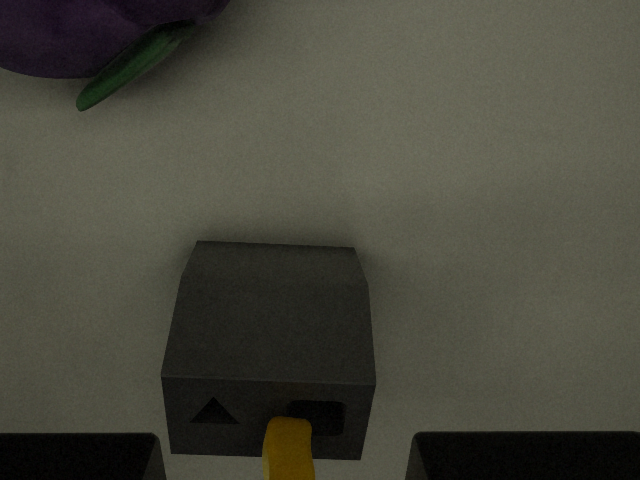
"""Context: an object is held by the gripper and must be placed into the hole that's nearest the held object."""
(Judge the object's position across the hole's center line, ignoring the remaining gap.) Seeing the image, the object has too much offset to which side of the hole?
The left

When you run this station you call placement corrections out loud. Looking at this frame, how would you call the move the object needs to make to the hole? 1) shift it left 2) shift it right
2

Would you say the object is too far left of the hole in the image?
Yes

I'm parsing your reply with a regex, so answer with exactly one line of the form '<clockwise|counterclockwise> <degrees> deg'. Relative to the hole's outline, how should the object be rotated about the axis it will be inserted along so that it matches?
counterclockwise 7 deg
